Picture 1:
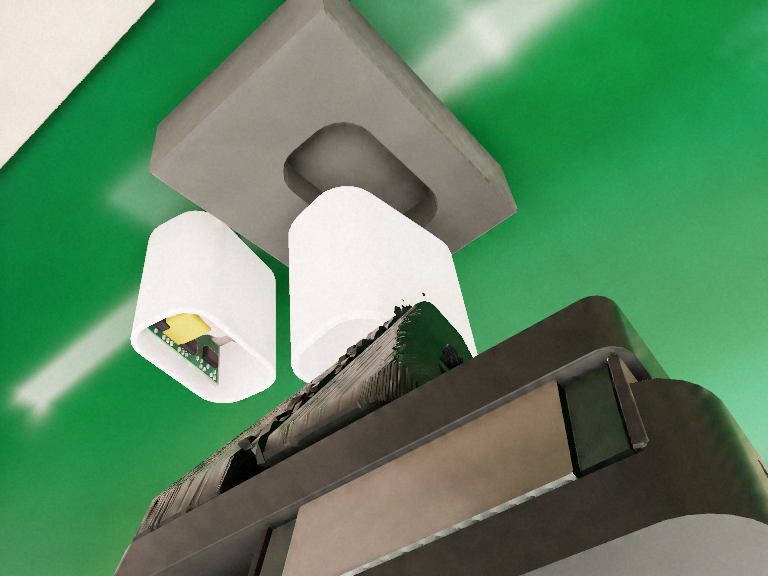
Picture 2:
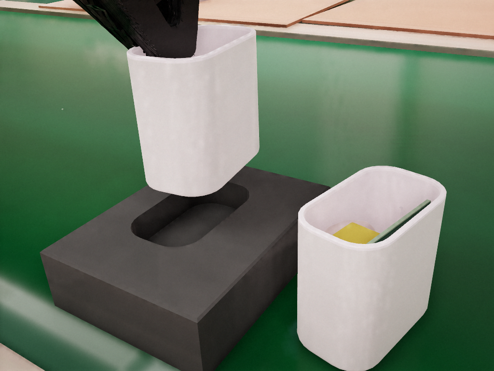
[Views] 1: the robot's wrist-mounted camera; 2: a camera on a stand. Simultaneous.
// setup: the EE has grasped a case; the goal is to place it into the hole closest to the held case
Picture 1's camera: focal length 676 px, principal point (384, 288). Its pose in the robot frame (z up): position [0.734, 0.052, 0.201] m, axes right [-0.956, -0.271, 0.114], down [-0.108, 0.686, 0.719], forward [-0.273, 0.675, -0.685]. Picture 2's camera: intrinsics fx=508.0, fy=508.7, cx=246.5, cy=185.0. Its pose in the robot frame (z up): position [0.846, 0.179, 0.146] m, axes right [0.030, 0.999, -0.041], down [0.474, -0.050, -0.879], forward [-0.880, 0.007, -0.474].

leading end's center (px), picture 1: (372, 246)
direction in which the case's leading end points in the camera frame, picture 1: [-0.11, -0.72, 0.69]

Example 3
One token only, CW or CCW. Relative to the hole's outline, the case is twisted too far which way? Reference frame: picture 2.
CCW

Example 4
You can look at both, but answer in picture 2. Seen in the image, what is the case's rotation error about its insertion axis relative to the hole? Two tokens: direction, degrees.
anticlockwise 6.6
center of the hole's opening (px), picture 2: (192, 208)
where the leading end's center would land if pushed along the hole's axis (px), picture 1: (366, 208)
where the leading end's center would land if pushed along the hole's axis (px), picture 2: (209, 204)
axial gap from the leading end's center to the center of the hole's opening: 16 mm
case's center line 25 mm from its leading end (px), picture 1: (382, 316)
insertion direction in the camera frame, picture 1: [-0.11, -0.72, 0.69]
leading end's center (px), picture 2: (205, 164)
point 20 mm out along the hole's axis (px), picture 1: (370, 240)
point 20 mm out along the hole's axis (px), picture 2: (187, 157)

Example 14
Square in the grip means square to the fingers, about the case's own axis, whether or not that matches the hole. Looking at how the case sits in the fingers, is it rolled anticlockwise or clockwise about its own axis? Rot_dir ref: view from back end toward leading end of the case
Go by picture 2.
anticlockwise
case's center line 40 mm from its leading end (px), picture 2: (195, 46)

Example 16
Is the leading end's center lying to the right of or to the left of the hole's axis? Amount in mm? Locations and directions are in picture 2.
right, 6 mm

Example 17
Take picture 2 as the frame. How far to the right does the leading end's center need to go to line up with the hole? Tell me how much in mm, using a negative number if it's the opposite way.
-6

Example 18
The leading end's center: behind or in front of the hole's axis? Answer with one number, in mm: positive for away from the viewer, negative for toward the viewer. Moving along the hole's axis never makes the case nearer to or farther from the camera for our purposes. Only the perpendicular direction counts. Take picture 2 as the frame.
2

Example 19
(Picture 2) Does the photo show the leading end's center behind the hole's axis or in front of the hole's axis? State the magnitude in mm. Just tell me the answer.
behind, 2 mm
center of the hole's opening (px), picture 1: (363, 191)
